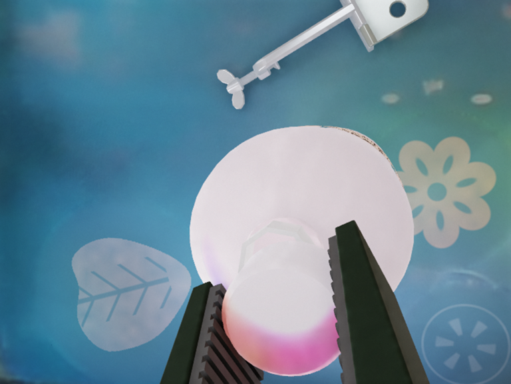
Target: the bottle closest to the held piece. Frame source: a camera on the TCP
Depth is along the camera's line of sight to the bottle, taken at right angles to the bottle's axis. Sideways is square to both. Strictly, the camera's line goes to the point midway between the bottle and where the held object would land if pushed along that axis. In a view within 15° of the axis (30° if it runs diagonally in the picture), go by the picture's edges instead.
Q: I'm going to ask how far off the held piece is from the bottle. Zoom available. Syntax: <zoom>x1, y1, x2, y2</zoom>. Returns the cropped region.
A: <zoom>210, 174, 420, 384</zoom>
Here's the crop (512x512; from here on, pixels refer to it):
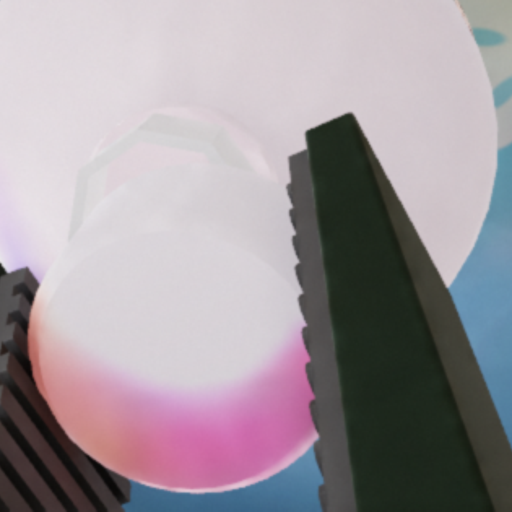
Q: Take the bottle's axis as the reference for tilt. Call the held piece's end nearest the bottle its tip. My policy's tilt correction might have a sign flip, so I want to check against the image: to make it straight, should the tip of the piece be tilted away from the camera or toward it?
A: The tip should be tilted away from the camera.
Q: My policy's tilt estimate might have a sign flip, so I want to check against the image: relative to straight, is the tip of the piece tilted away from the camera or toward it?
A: The tip is tilted toward the camera.
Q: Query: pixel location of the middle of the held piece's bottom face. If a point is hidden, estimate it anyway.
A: (205, 294)
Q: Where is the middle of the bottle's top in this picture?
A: (160, 223)
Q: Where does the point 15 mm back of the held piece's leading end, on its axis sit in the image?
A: (180, 356)
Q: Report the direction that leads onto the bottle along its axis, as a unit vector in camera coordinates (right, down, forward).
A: [0.20, -0.10, 0.97]
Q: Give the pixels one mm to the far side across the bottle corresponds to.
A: 8.3
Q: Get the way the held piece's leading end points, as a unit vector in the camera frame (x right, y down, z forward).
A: [0.21, -0.18, 0.96]
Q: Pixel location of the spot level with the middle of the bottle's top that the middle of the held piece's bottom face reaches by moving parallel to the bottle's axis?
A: (233, 232)
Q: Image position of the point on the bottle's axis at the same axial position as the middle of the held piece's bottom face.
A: (119, 282)
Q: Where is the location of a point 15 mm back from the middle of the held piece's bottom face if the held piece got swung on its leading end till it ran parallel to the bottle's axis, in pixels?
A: (182, 344)
